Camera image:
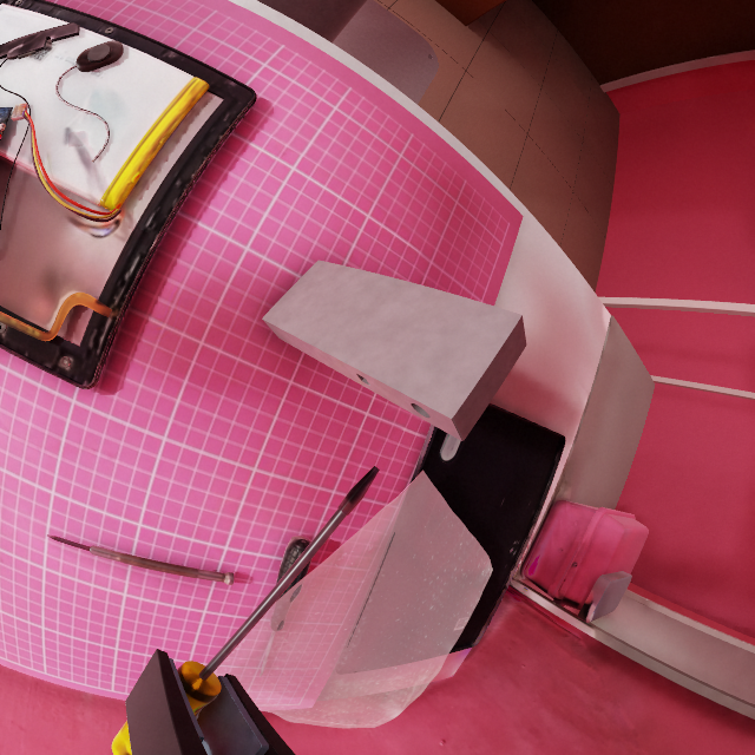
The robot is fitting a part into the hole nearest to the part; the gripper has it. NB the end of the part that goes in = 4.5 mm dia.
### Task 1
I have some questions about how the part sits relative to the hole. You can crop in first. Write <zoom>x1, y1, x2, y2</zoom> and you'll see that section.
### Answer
<zoom>290, 360, 500, 570</zoom>
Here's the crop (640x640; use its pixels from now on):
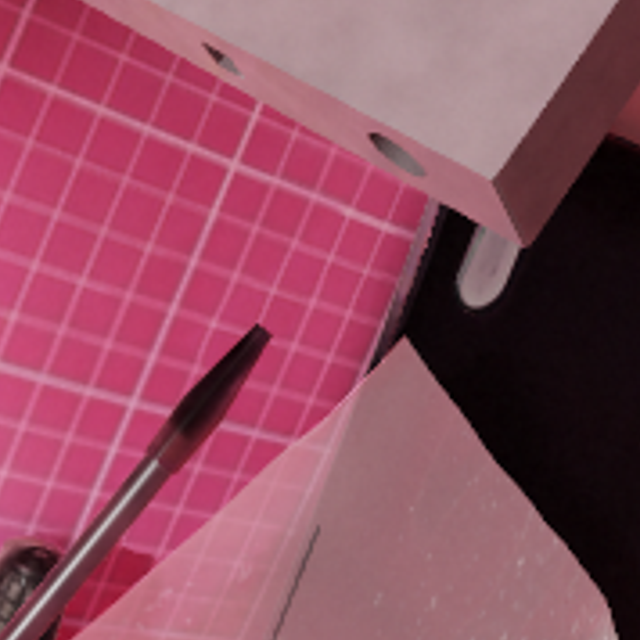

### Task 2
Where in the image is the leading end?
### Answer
[264, 329]

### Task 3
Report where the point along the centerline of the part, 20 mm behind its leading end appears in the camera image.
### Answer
[140, 488]

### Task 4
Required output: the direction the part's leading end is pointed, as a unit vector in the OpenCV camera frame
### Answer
[0.60, -0.76, 0.23]

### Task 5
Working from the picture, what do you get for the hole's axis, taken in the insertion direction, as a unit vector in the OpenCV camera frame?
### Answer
[0.61, -0.75, 0.24]

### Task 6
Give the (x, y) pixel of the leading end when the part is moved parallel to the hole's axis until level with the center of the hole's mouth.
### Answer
[401, 150]

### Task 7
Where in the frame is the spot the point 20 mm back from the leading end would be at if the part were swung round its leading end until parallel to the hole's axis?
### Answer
[138, 487]

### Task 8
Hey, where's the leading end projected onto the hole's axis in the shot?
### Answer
[263, 329]

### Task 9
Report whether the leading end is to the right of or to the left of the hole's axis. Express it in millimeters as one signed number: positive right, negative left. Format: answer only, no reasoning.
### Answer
0.1
